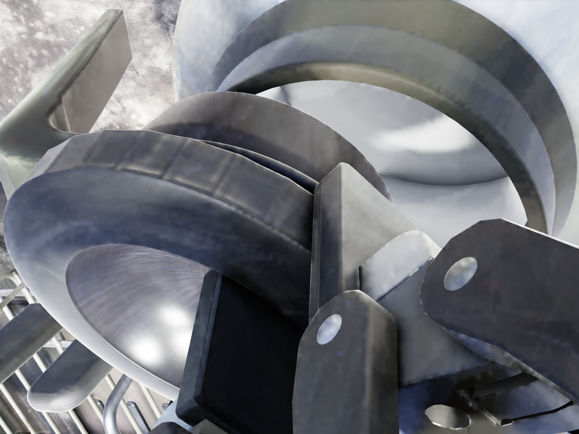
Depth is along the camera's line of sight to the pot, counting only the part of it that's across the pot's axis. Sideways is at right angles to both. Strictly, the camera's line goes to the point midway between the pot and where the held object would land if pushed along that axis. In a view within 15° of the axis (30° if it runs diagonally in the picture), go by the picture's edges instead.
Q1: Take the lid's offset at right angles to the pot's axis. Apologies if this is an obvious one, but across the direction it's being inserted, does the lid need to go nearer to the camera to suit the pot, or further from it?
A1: further

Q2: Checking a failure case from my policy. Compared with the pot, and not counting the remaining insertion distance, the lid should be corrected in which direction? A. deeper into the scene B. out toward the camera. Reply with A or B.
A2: A

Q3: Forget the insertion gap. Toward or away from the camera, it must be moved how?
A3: Away from the camera

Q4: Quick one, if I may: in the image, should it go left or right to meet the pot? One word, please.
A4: right

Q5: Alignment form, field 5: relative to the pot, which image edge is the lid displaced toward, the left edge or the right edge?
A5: Left edge

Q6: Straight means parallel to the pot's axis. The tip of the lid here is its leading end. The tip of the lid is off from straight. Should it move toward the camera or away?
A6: away

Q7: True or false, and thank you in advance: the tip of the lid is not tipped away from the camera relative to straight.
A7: True
